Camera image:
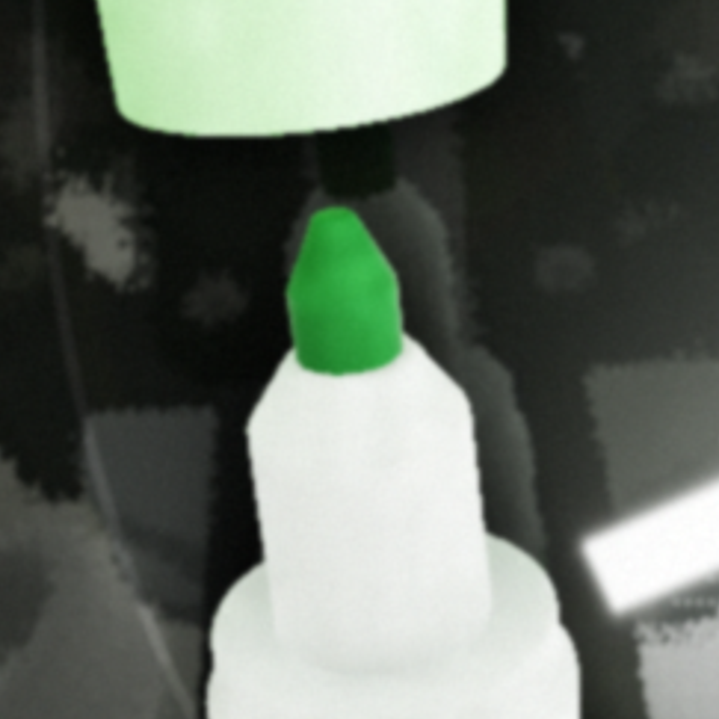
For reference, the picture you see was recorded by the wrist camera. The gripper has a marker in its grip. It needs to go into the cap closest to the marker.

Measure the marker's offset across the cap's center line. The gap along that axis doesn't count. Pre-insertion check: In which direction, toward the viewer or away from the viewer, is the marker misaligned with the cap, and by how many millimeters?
Toward the viewer, 2 mm
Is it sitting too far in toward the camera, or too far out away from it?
Too far in toward the camera
